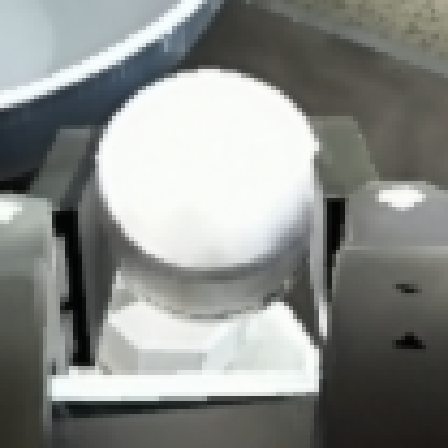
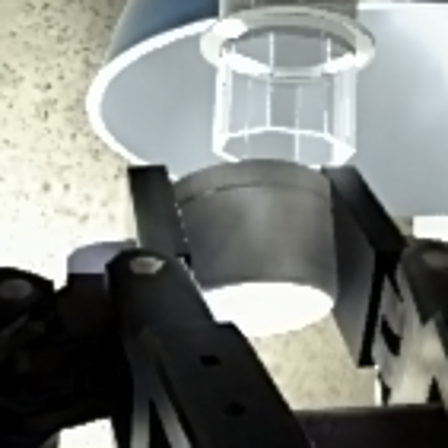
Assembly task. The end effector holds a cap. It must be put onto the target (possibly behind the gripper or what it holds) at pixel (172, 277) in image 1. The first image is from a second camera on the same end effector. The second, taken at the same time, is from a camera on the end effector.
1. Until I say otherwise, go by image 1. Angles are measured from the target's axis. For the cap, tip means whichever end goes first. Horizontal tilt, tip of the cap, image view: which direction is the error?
Right

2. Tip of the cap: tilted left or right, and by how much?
Right by 4.9°

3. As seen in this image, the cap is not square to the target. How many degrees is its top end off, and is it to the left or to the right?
4.9 degrees, to the left

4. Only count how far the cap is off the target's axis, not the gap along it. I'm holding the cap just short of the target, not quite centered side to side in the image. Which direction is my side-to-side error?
Rightward.

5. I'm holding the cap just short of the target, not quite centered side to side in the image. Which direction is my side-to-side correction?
Leftward.

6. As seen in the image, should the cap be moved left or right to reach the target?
Left

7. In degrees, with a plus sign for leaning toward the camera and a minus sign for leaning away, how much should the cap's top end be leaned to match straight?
-13.8°

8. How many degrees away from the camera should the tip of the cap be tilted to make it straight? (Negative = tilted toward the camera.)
-13.8°

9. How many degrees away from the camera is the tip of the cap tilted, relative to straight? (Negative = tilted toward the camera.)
13.8°

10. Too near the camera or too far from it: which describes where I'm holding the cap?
Too far from it.

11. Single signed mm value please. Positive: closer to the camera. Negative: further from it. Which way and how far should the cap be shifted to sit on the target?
5.5

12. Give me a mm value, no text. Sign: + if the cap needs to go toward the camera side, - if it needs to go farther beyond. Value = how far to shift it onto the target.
5.5
